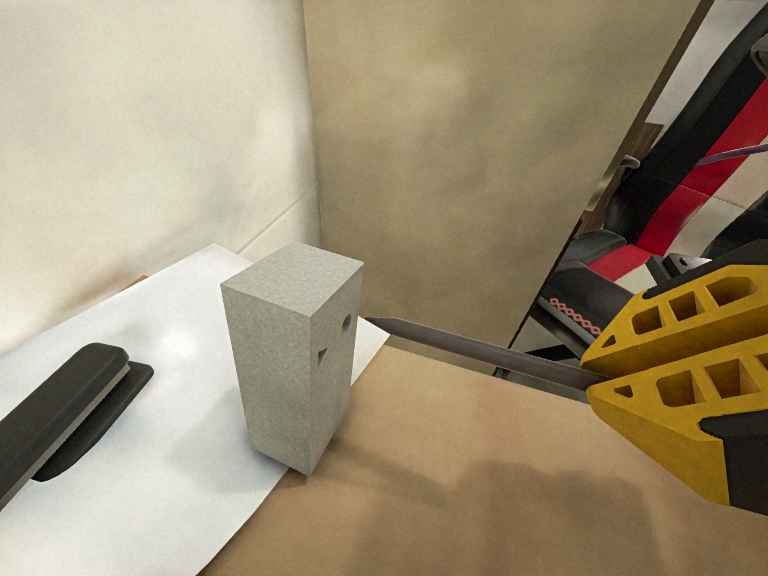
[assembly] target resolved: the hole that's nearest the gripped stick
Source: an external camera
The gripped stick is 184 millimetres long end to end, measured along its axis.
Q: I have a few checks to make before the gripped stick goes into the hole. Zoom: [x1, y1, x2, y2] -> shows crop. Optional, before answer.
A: [320, 250, 420, 350]
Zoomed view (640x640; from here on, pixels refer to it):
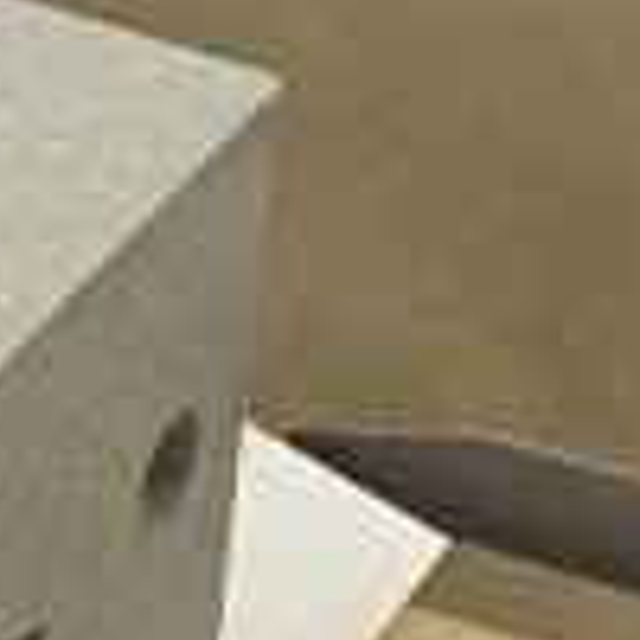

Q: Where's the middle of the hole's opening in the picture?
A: (168, 474)

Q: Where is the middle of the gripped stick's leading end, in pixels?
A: (284, 436)

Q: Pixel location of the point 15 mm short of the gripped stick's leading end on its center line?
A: (476, 491)

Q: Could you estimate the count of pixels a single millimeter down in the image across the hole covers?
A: 14.0

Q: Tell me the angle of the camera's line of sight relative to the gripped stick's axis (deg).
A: 73

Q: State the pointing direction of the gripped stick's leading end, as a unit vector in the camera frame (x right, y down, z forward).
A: [-0.94, -0.24, 0.26]

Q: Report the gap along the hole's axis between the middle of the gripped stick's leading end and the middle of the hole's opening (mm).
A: 6

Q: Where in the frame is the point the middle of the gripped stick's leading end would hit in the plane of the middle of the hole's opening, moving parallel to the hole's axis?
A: (210, 410)

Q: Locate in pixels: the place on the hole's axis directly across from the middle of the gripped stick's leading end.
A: (245, 502)

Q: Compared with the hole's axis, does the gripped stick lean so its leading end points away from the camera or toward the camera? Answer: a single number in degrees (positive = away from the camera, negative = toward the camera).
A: 2

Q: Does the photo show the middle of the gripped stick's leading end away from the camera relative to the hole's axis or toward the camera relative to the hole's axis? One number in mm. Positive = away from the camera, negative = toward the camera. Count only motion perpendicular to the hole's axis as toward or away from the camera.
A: 4

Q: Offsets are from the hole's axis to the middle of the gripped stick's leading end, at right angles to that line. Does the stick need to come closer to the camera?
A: Yes.

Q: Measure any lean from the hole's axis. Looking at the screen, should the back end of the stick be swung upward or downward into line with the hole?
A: downward
